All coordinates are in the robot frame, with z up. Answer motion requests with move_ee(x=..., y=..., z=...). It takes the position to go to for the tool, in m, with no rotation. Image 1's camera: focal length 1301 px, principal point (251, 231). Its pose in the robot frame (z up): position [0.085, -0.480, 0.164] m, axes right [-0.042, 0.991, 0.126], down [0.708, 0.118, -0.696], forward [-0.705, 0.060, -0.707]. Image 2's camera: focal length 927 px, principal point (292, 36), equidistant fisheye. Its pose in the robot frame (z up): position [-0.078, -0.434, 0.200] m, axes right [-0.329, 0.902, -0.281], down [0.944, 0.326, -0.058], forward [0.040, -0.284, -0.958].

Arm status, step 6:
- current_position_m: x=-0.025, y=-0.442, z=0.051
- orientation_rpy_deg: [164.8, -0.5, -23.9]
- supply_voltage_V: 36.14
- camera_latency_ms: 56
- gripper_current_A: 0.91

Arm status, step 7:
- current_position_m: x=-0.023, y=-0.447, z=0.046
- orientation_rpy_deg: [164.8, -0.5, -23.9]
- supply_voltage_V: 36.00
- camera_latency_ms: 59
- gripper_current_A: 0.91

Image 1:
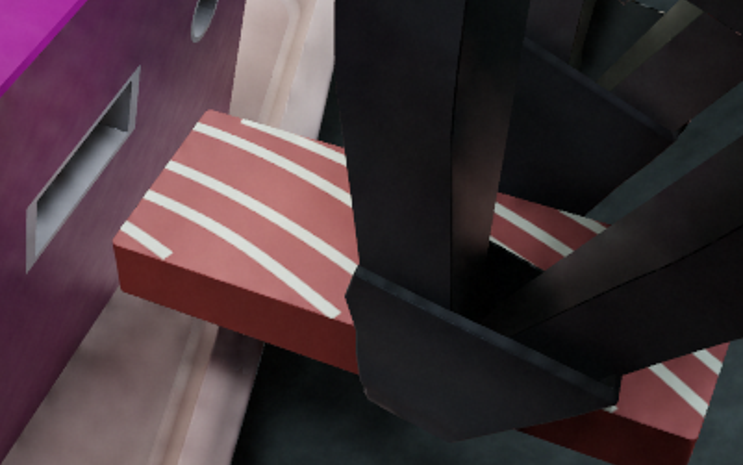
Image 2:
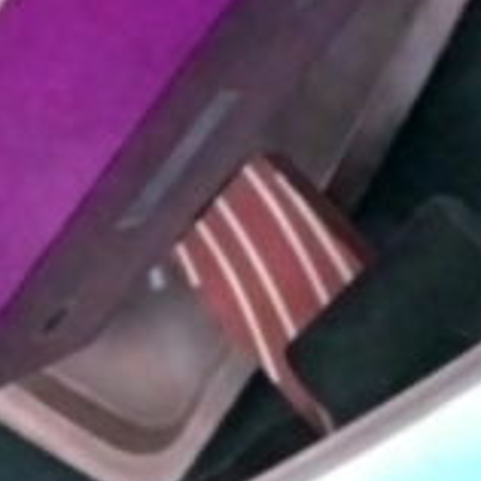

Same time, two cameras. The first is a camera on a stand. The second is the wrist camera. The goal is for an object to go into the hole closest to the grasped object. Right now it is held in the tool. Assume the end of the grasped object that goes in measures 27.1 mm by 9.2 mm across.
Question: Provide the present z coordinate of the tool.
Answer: 0.046 m
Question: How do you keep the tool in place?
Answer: move_ee(x=-0.023, y=-0.447, z=0.046)
